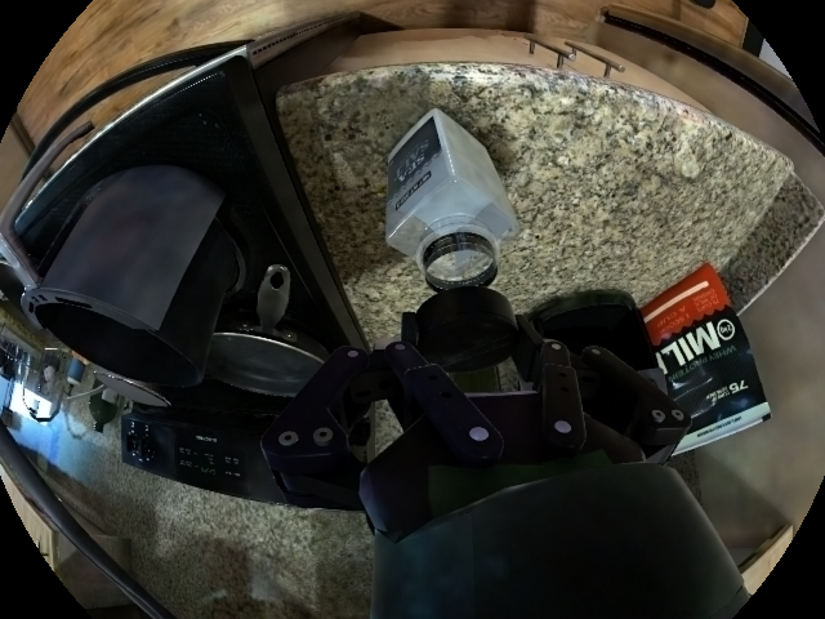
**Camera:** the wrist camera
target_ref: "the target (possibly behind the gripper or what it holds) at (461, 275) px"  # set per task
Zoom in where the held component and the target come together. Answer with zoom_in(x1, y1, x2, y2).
zoom_in(350, 210, 560, 420)
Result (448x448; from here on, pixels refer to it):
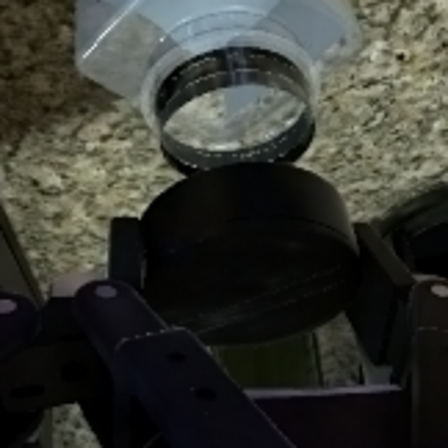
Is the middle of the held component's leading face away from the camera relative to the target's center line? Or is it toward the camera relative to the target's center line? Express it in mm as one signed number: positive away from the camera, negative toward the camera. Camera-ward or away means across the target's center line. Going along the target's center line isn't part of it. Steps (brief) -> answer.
Leading end at (243, 233), target at (238, 139)
Gap along the axis ≈ 35.2 mm
Pushed straight on, it lands at (226, 127)
Its miss has a component of 13.1 px toward the camera
Scale that way ≈ 2.15 px/mm
Offset = 13.1 / 2.15 = 6.1 mm
Answer: -6.1
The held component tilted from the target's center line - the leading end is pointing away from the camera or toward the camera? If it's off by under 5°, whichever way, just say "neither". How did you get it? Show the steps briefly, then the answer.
Leading end at (243, 233)
10 mm back along its center line: (247, 265)
If it were straight, that would be at (248, 268)
The difference has a component of 2.2 px toward the camera
At about 1.82 px/mm, that's 2.2 / 1.82 = 1.2 mm
Its rear end leans asin(1.2 / 10) = 7° that way, so its leading end points away from the camera
Answer: away
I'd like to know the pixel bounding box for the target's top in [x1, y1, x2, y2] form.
[154, 81, 319, 186]
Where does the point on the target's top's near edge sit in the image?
(229, 82)
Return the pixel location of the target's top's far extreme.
(245, 185)
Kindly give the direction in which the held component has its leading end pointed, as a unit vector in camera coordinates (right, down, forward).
[-0.01, -0.78, 0.63]
